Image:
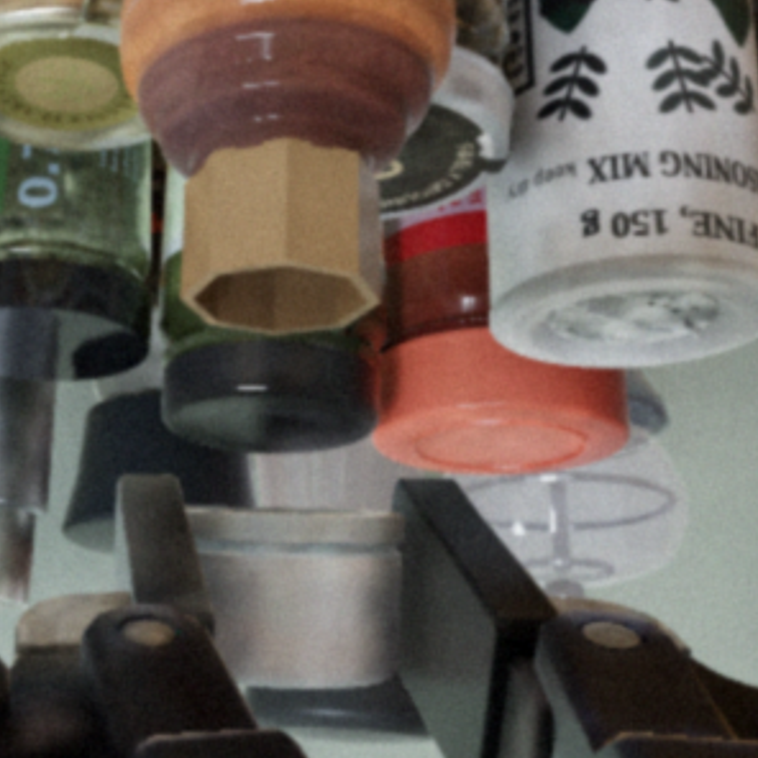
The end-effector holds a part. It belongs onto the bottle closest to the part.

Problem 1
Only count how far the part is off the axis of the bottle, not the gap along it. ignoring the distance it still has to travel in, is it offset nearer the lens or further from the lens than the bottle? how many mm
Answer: further from the lens, 1.8 mm
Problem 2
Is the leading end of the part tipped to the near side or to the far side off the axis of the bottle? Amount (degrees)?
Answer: near side, 15 deg
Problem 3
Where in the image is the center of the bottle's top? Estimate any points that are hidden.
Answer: (279,301)
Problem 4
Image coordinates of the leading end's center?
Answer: (277,510)
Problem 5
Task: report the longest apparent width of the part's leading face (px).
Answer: 254 px
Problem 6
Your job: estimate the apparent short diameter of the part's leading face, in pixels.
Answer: 6 px
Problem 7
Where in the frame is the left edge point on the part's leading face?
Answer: (153,507)
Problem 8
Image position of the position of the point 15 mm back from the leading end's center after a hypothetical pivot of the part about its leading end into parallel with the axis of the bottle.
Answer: (276,634)
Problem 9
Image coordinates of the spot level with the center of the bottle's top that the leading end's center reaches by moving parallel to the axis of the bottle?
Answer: (280,306)
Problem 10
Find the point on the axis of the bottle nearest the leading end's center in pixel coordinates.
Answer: (276,506)
